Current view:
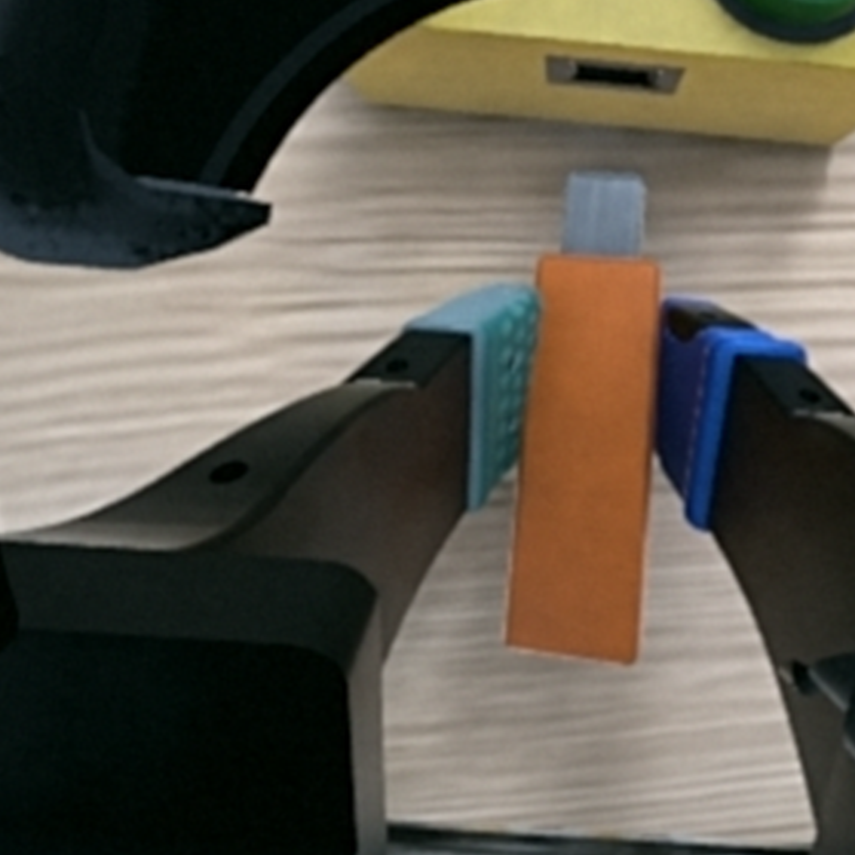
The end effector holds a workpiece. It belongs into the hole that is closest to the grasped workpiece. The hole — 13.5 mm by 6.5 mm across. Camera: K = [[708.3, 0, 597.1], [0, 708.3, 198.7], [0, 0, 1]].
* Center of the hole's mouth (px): [612, 76]
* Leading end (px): [607, 175]
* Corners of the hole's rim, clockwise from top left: [571, 64], [656, 72], [651, 87], [571, 79]
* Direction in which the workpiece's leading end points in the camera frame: [0.07, -0.98, 0.18]
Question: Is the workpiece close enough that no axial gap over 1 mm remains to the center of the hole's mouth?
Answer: No
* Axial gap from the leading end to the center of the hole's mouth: 19 mm
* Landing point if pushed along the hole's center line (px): [616, 67]
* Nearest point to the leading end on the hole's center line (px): [604, 180]
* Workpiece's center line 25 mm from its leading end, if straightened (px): [595, 327]
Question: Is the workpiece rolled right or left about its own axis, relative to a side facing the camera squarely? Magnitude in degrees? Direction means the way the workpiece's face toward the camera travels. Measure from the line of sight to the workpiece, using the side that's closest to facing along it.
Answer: 8° left
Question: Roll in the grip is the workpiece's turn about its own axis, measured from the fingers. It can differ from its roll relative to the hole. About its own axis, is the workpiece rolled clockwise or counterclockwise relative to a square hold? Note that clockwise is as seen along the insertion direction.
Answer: Counterclockwise
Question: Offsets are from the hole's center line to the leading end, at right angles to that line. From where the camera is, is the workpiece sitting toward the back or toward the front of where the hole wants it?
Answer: front
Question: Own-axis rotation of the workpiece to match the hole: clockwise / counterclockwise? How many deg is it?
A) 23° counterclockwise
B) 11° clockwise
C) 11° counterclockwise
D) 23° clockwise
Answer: B
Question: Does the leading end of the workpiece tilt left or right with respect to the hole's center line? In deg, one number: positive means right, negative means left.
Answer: 0
